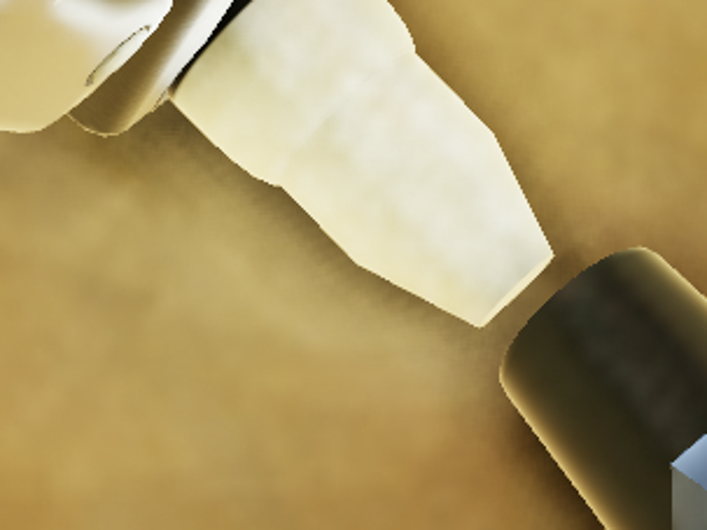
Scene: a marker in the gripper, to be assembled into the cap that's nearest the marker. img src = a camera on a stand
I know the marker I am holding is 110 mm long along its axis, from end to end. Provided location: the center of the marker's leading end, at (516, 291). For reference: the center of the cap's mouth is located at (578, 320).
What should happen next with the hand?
Tilt the marker's tail end 3° right and 15° farther from the camera, pivoting on its leading end. Shift the marker 2.0 mm right and 4.1 mm closer to the camera. Then slide it straight in.
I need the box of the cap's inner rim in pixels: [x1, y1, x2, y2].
[503, 250, 653, 389]
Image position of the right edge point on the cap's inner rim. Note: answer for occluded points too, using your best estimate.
(651, 254)
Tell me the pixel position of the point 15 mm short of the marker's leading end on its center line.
(379, 151)
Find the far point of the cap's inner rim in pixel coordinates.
(598, 343)
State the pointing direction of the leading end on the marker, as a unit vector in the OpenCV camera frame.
[0.70, 0.71, -0.04]
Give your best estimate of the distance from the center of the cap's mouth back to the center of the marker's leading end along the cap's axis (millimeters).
6.5
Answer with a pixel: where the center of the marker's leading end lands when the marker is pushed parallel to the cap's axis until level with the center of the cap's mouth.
(570, 351)
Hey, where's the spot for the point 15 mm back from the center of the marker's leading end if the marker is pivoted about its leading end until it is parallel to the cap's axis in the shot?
(394, 154)
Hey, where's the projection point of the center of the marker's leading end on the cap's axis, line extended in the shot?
(524, 259)
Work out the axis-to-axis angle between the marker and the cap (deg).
15
